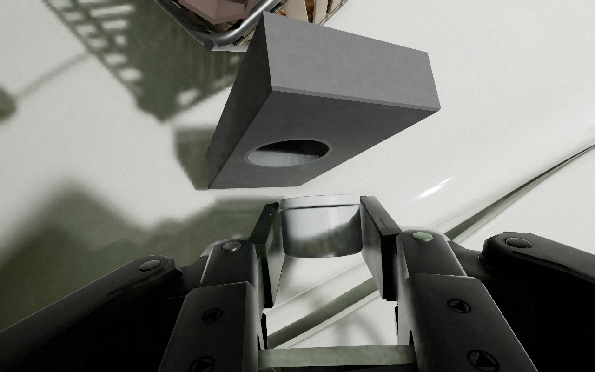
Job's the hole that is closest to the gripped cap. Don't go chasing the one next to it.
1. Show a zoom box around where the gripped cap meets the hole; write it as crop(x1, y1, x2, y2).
crop(170, 90, 370, 290)
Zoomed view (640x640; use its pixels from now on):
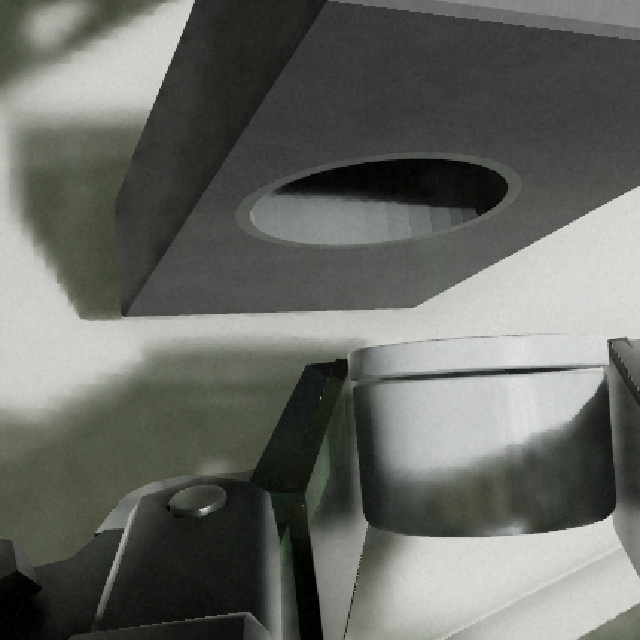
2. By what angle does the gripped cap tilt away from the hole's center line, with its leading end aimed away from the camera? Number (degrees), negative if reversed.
-5
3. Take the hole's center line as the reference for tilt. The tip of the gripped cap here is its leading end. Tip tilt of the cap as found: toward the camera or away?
As found, the tip is tilted 5° toward the camera.
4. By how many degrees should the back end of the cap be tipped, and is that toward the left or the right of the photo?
4°, toward the right.
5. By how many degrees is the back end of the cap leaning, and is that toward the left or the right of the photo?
4°, toward the left.
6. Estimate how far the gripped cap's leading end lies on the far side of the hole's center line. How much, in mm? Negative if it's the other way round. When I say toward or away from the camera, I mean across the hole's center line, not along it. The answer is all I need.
0
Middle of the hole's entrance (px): [379, 207]
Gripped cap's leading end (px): [475, 345]
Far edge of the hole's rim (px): [389, 241]
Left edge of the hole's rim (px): [252, 224]
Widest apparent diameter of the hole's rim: 258 px
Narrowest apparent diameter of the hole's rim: 81 px
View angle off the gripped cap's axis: 87°
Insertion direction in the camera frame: [-0.12, -0.97, 0.20]
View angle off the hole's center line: 72°
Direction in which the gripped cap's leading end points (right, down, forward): [-0.06, -0.99, 0.11]
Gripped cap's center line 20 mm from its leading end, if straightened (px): [499, 515]
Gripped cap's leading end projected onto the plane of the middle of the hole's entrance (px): [454, 196]
